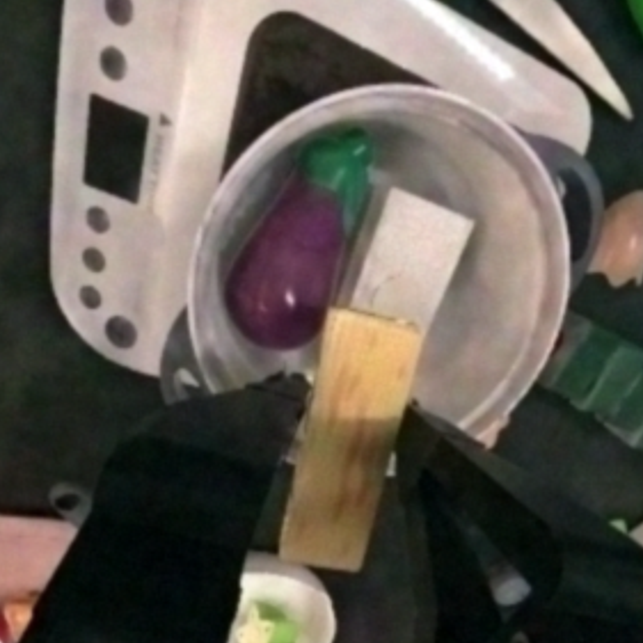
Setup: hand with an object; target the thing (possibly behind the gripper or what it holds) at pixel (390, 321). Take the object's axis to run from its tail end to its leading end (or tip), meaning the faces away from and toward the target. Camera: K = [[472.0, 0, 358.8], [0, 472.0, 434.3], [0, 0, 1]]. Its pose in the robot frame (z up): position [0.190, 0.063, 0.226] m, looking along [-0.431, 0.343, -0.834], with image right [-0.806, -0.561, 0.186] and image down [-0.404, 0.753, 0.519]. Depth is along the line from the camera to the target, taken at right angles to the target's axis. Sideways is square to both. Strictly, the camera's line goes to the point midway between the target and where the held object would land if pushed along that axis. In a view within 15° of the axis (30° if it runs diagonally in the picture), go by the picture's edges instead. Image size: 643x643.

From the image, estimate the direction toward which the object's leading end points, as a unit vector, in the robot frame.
[-0.17, 0.15, -0.97]

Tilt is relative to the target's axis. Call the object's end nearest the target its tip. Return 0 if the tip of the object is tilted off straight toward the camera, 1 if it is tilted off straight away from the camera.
1

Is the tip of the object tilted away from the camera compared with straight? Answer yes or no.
yes

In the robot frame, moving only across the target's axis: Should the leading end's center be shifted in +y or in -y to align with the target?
-y

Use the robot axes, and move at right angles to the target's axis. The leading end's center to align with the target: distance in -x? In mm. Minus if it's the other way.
-2.2

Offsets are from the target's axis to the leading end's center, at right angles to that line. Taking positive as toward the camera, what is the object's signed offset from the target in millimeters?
-19.8 mm

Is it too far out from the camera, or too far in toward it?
Too far out from the camera, 19.8 mm.

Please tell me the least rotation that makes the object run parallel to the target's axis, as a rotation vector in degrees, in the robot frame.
[-8, -10, 0]
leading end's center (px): (344, 441)
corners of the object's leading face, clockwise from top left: (329, 303), (417, 324), (356, 555), (279, 544)
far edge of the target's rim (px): (444, 455)
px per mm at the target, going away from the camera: 3.1
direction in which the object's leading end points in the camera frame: [-0.12, -0.32, 0.94]
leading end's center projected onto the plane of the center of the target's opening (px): (335, 411)
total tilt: 13°
